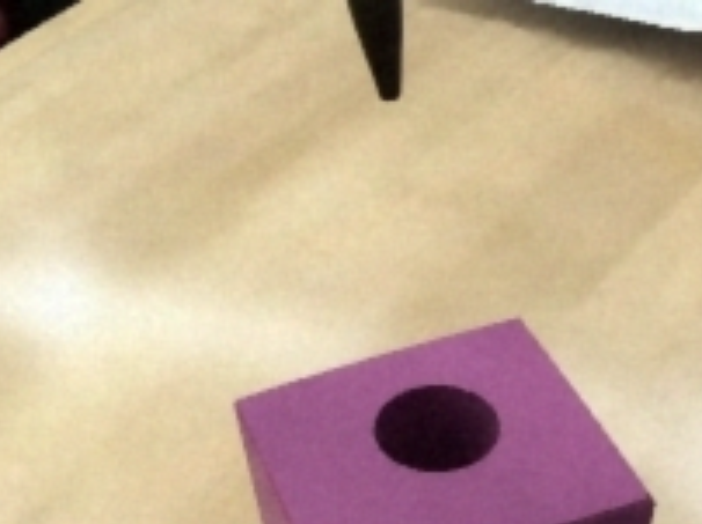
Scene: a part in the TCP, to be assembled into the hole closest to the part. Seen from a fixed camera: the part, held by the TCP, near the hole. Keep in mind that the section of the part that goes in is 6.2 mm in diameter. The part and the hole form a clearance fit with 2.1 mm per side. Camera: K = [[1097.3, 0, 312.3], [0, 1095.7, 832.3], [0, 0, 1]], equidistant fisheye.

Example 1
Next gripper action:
Swing the part's rear end 3 degrees right and 6 degrees farther from the camera, pivoting on its leading end. Shift the part 2 mm right and 11 mm closer to the camera. Then push it straight in.
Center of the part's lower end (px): (390, 95)
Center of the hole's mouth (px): (436, 426)
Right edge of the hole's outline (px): (500, 425)
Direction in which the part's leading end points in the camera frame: [0.17, 0.32, 0.93]
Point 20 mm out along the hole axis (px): (426, 228)
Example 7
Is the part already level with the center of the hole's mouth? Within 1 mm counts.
No
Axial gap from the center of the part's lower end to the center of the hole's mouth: 26 mm
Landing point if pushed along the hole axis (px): (410, 346)
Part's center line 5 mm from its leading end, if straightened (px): (385, 37)
